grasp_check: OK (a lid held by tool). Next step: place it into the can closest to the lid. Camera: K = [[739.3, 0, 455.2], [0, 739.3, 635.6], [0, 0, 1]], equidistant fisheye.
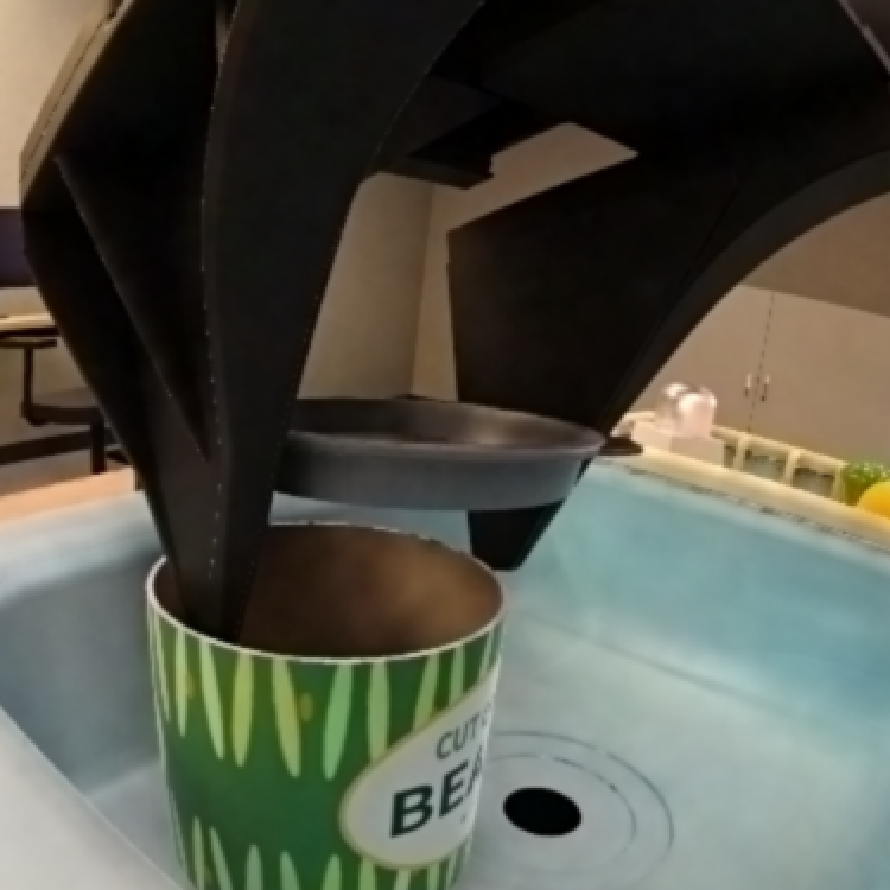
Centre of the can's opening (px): [328, 576]
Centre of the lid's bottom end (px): [405, 470]
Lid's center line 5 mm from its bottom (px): [407, 441]
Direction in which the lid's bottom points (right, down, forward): [-0.08, 0.92, 0.39]
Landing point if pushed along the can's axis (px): [396, 568]
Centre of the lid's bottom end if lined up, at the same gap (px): [333, 473]
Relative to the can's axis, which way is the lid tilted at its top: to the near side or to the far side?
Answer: Far side
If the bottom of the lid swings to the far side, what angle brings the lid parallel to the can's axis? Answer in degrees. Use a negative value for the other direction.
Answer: 3
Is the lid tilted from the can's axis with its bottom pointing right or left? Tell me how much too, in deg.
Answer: 1° right
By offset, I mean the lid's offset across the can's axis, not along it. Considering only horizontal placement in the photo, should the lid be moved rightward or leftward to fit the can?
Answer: It should be moved leftward.
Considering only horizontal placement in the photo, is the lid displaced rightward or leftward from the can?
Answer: It's displaced rightward.
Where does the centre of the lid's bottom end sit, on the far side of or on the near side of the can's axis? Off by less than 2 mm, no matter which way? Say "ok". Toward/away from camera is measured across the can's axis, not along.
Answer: Far side
